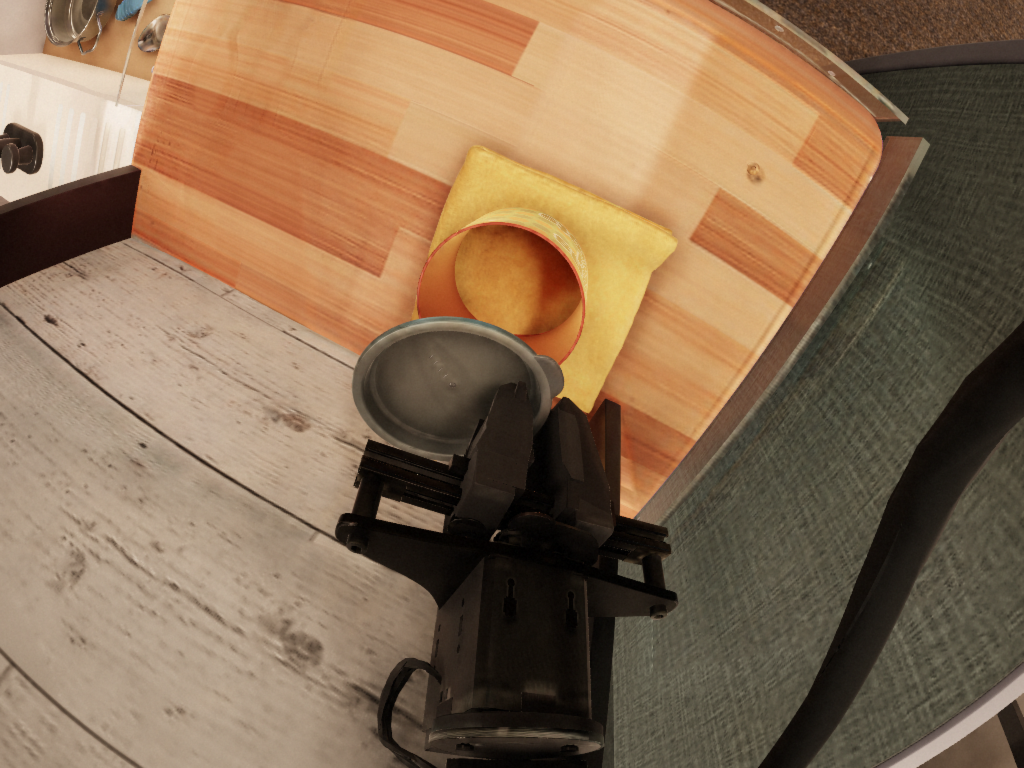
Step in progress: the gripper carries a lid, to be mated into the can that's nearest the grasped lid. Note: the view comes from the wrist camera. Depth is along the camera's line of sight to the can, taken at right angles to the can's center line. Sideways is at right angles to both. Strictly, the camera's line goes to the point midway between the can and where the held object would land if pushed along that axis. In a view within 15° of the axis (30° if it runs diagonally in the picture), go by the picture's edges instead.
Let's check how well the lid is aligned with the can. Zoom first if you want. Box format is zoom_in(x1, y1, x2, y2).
zoom_in(230, 120, 670, 560)
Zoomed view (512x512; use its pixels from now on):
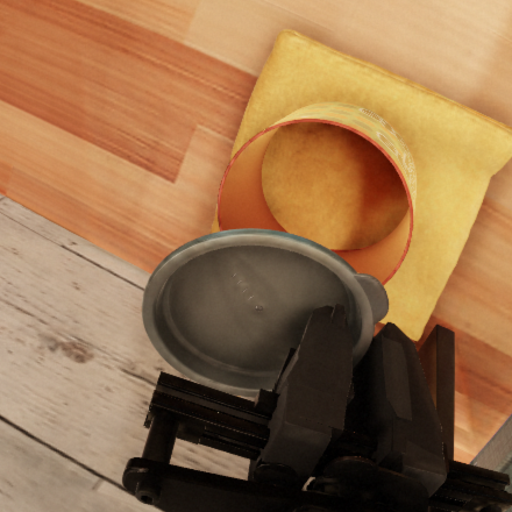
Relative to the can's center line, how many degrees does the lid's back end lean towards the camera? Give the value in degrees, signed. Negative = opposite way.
-11
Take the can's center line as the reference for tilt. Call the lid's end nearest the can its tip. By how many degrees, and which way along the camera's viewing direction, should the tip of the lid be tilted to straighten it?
11° away from the camera
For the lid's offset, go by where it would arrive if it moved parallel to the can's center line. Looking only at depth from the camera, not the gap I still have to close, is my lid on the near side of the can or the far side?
It's on the far side.
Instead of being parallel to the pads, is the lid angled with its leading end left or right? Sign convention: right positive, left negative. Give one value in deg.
-5
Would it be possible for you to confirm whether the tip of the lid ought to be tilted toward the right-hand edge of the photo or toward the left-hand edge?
It ought to be tilted toward the right-hand edge.
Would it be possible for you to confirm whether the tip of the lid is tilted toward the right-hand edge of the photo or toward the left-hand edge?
It is tilted toward the left-hand edge.
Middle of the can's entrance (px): [312, 218]
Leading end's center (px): [258, 310]
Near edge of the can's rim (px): [363, 136]
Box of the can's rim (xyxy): [220, 122, 409, 305]
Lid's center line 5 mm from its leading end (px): [257, 323]
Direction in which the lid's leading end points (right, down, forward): [-0.02, -0.70, 0.72]
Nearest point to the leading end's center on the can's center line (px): [293, 249]
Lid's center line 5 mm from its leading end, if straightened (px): [254, 318]
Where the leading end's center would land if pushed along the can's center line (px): [281, 272]
